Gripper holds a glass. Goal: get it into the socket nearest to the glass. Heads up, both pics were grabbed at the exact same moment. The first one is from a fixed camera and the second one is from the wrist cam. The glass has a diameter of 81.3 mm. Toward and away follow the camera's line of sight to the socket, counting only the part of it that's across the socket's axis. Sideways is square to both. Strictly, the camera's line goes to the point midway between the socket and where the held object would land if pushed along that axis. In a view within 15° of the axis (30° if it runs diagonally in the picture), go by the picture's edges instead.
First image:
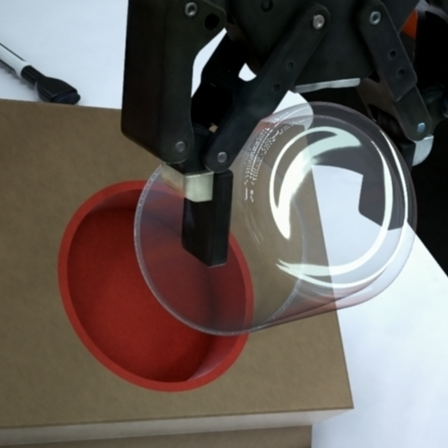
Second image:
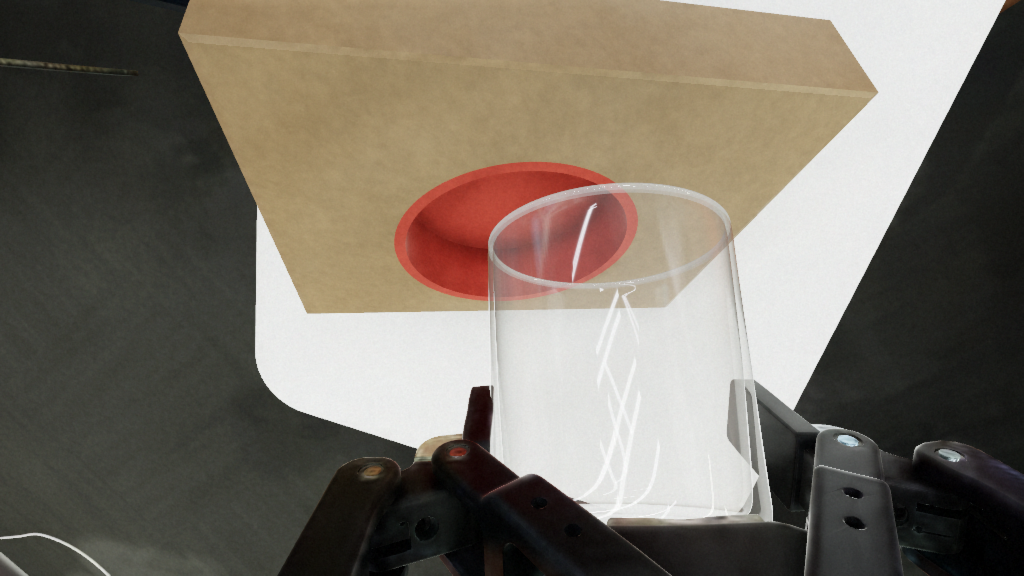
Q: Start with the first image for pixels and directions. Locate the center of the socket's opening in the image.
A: (159, 284)

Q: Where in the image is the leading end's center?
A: (222, 239)

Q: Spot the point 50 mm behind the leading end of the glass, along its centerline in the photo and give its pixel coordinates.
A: (282, 219)

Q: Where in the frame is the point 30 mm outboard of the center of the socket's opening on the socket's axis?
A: (196, 261)

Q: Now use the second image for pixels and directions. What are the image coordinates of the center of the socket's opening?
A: (517, 246)

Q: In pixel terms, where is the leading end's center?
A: (604, 244)

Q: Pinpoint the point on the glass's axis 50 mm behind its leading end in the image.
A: (615, 388)

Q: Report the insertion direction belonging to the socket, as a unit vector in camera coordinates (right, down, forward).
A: [-0.10, -0.88, 0.47]

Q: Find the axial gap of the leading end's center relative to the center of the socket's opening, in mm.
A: 10 mm

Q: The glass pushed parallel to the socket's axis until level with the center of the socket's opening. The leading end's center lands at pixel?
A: (599, 221)

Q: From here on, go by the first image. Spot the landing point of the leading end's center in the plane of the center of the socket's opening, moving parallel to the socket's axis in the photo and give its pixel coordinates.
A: (210, 246)

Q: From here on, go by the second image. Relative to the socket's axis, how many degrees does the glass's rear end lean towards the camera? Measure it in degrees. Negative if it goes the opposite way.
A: -8

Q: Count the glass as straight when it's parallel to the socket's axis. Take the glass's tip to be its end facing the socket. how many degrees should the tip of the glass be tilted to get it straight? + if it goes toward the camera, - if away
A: -8°

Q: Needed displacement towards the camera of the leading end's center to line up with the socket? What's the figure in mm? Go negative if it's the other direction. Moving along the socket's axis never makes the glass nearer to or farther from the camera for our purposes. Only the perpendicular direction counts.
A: -7

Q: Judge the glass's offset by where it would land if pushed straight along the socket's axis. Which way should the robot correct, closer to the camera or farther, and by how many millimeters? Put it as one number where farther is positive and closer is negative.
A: +7 mm

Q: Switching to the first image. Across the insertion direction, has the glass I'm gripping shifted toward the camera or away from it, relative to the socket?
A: It has shifted away from the camera.

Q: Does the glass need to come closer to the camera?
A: Yes.
